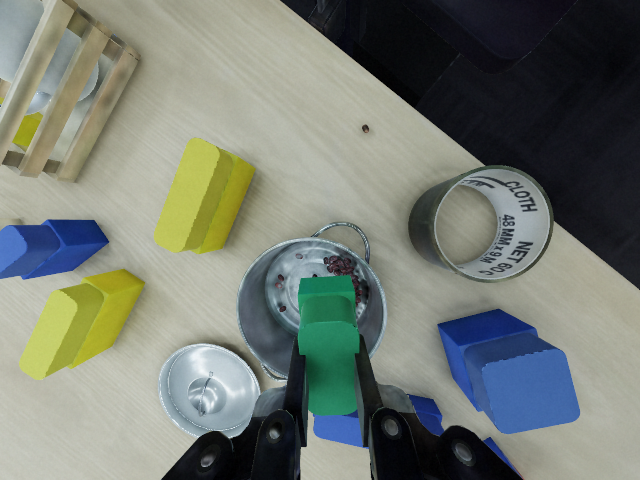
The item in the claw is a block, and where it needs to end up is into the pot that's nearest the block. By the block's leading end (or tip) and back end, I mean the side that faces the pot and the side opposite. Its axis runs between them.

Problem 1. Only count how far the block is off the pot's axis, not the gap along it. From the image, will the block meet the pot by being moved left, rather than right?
Yes

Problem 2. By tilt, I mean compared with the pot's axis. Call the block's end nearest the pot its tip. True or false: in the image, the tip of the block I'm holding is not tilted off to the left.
False

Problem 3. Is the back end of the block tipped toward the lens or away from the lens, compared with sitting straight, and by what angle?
Away from the lens, 12°

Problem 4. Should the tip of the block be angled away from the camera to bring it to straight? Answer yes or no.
yes

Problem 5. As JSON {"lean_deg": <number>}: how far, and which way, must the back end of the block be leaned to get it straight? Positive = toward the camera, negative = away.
{"lean_deg": 12}

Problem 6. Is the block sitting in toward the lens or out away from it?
in

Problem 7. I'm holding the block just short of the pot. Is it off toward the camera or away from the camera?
It's off toward the camera.

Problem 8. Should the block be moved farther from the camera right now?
Yes
